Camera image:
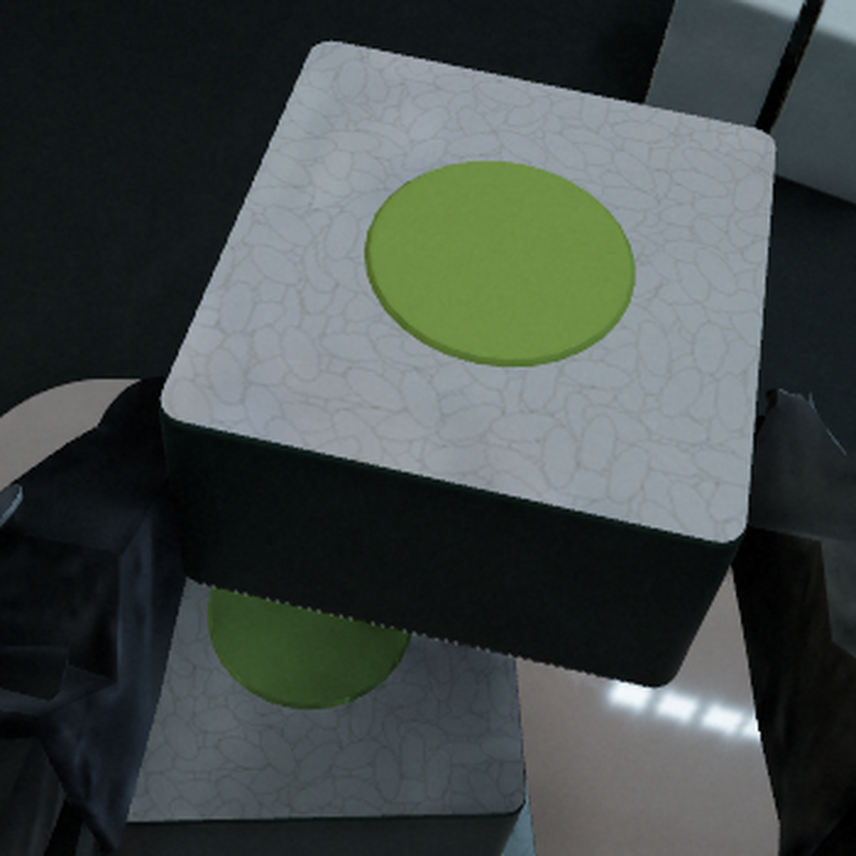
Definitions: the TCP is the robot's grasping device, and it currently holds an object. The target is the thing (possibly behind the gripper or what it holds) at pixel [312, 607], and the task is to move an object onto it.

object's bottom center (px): [471, 429]
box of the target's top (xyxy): [76, 427, 532, 825]
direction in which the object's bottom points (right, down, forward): [-0.09, 0.65, 0.76]
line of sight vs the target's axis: 25°
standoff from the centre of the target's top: 23.5 mm
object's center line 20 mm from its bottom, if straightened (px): [506, 273]
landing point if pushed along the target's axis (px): [441, 565]

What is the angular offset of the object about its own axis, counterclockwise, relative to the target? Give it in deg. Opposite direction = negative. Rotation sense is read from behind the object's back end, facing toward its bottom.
-15

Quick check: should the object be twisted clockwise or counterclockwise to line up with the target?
counterclockwise

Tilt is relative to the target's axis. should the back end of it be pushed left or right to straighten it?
right

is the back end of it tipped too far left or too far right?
left

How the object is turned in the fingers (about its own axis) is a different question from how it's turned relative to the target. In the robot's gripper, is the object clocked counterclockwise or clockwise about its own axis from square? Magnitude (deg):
clockwise, 11°

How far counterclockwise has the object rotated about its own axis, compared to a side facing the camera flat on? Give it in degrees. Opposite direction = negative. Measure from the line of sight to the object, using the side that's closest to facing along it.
-3

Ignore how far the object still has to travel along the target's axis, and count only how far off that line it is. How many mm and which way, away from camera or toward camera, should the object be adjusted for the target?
5.8 mm toward the camera.

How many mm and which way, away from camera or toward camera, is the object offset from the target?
5.8 mm away from the camera.
